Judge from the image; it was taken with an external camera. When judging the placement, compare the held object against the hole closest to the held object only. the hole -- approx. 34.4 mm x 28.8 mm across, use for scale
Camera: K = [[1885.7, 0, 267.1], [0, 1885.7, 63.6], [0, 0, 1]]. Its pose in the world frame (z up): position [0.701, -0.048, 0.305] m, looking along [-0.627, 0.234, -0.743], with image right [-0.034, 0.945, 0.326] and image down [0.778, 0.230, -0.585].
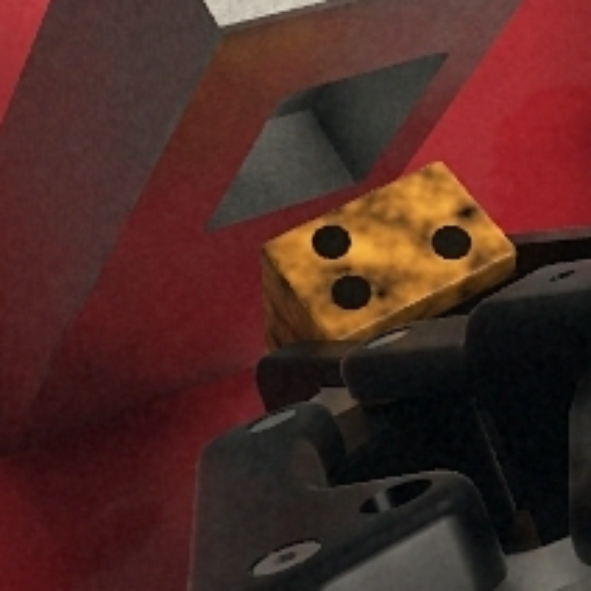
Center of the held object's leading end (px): [349, 273]
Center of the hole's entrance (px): [325, 142]
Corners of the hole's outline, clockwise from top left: [282, 95], [454, 47], [362, 183], [201, 233]
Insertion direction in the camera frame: [-0.47, -0.78, 0.41]
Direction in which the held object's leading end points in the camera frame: [-0.50, -0.63, 0.59]
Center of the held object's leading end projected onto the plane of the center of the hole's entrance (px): [288, 170]
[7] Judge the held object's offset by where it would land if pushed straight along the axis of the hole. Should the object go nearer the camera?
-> Yes
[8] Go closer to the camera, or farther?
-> Closer.
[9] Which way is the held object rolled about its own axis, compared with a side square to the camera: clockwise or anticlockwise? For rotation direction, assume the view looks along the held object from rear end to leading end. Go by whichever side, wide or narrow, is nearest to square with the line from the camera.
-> Clockwise
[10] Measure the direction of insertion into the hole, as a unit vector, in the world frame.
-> [-0.85, -0.53, 0.00]
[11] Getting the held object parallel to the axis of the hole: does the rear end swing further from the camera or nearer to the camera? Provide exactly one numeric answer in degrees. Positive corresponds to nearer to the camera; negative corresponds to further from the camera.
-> -13
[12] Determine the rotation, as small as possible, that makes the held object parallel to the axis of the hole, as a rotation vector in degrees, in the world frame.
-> [-7, 12, 2]
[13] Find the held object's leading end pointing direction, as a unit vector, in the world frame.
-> [-0.84, -0.48, -0.24]
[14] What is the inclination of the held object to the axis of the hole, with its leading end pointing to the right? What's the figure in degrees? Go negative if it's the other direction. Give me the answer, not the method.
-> -6
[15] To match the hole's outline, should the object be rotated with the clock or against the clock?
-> with
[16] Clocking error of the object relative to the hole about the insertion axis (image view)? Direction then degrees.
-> CCW 15 deg
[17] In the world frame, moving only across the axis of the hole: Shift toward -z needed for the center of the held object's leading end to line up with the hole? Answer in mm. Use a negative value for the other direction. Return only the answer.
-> -5
